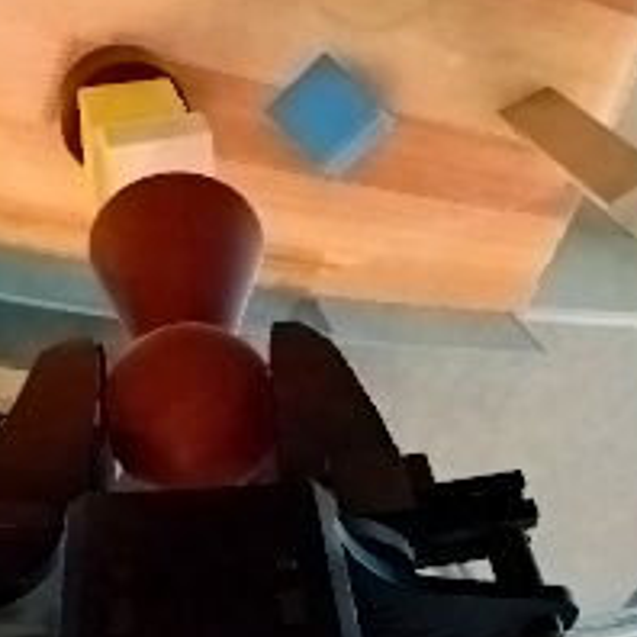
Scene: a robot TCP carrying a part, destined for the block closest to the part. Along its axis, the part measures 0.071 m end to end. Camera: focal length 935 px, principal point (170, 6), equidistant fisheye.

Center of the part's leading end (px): (176, 245)
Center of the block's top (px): (164, 186)
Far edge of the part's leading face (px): (201, 311)
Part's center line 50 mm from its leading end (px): (187, 391)
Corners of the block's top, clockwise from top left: (106, 147), (213, 131), (218, 222), (116, 239)
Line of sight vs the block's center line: 31°
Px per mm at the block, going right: 3.7
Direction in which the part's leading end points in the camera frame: [-0.03, -0.30, 0.95]
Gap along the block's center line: 42.4 mm
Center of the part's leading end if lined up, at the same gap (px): (199, 274)
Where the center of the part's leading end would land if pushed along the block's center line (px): (143, 160)
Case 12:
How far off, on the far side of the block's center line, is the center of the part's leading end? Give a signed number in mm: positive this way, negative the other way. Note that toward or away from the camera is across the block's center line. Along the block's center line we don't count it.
-9.9
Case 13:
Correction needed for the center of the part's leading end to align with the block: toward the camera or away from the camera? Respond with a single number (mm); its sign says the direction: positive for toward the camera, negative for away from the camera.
-9.9
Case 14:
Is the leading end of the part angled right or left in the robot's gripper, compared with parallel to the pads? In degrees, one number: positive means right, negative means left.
-1
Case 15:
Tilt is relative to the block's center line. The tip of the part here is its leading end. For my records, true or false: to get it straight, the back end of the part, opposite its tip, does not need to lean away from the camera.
False
